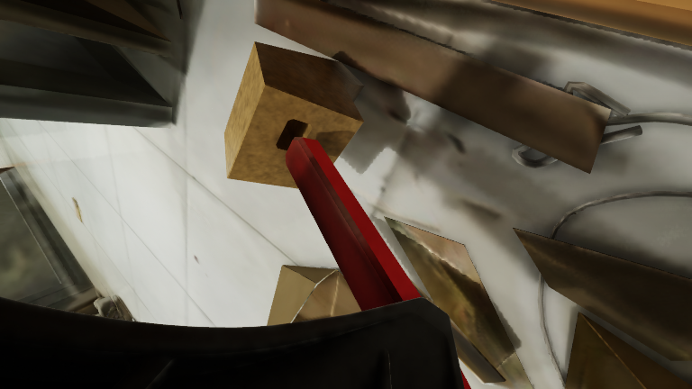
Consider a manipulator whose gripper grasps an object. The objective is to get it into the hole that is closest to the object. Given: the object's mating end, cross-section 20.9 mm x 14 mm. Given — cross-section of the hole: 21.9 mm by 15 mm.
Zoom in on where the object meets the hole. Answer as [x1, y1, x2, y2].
[210, 50, 400, 240]
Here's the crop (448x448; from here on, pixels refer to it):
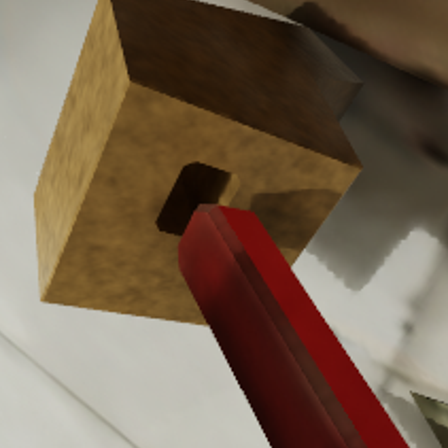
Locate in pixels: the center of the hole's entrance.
(197, 203)
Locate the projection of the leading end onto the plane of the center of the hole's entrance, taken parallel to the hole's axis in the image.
(203, 211)
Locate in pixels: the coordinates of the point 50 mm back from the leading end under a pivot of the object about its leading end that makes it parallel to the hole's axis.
(259, 397)
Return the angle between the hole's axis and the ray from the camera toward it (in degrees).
41°
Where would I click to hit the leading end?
(208, 227)
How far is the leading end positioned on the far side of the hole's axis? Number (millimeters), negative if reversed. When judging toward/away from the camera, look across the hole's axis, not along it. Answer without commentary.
3
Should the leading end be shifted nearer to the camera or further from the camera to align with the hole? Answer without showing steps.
nearer
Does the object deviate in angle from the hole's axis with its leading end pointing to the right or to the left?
left
